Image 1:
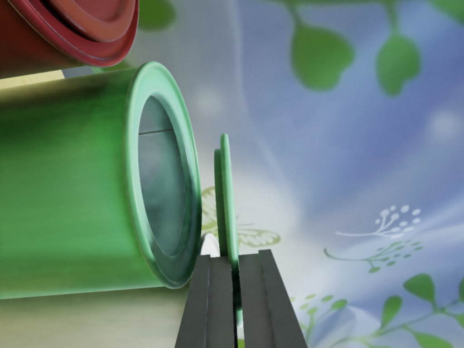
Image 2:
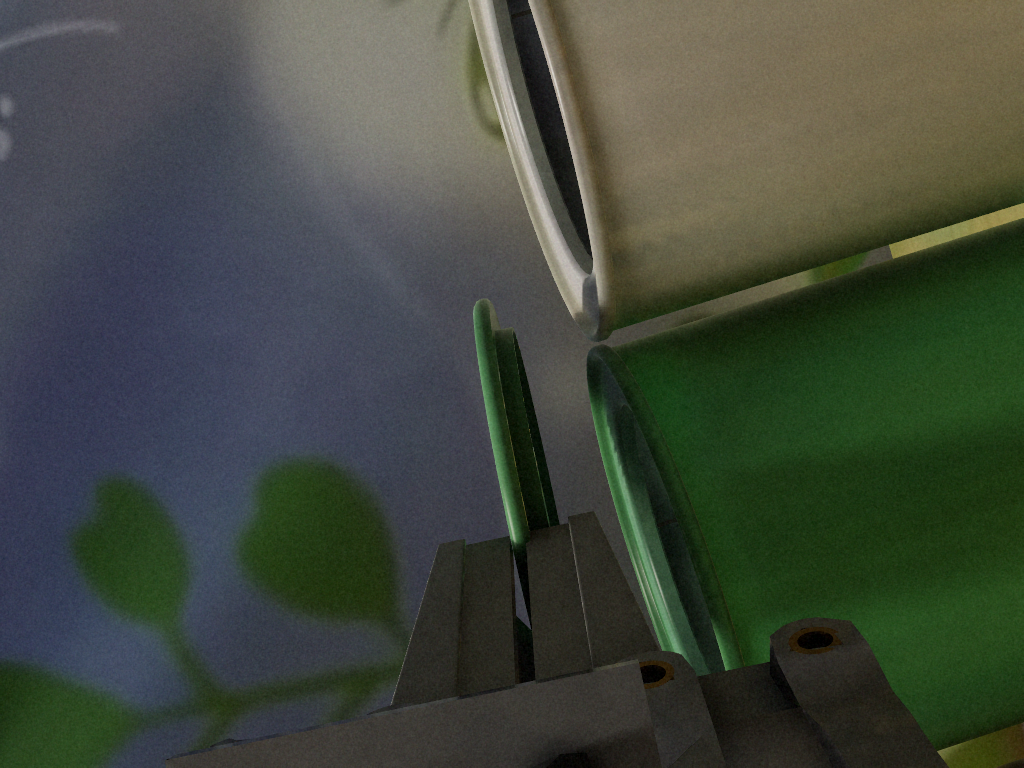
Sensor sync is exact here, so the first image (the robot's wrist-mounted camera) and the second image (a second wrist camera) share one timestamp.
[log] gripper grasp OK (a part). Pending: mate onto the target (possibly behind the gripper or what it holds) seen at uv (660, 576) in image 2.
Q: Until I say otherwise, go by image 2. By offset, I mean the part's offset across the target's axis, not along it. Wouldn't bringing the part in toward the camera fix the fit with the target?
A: No
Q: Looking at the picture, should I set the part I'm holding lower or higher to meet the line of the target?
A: lower
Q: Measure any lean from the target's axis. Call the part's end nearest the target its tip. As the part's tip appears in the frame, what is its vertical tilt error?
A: Tip tilted down
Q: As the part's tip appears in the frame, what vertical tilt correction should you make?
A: Tip tilted up
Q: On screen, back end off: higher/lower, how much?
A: Higher, 6°
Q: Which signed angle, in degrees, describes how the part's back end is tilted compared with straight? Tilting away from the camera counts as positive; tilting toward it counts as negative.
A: +4°
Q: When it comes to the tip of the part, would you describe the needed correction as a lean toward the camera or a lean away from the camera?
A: Away
